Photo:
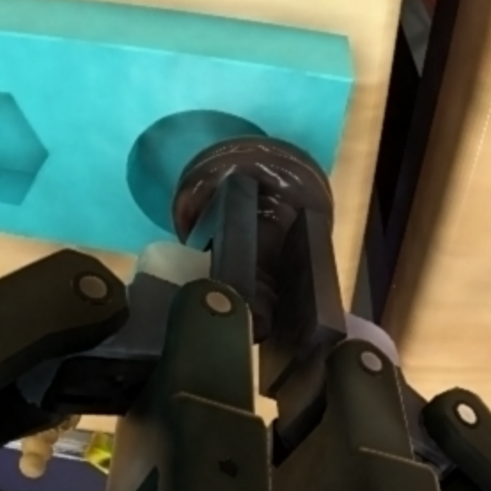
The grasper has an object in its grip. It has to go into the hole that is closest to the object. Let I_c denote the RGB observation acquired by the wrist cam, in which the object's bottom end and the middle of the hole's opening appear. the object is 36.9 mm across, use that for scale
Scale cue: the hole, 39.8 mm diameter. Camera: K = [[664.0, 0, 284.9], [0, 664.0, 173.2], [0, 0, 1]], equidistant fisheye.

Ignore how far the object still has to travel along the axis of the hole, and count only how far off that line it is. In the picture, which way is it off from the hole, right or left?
right
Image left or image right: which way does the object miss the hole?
Image right
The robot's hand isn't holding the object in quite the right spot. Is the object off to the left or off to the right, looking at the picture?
It's off to the right.
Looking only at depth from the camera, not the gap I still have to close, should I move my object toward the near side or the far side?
Toward the far side.
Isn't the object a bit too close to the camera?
Yes
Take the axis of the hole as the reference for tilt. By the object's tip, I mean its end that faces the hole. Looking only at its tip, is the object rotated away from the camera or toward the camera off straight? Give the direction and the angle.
Toward the camera, 3°
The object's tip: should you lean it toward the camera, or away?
away
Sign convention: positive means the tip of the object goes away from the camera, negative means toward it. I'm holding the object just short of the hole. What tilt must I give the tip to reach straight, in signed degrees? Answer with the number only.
3
